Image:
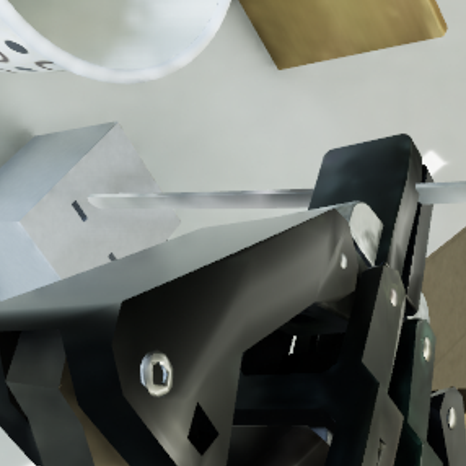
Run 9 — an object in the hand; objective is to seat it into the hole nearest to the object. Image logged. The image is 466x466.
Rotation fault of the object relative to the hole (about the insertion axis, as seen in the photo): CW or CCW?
CCW
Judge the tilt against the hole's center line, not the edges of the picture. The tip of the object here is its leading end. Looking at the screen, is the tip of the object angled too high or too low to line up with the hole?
Too high
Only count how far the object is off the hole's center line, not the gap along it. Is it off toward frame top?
Yes
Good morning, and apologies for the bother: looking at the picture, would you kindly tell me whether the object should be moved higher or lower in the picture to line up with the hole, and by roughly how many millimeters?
Lower, by 2.7 mm
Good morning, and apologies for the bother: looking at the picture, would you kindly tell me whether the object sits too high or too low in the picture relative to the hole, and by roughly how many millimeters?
Too high, by 2.7 mm
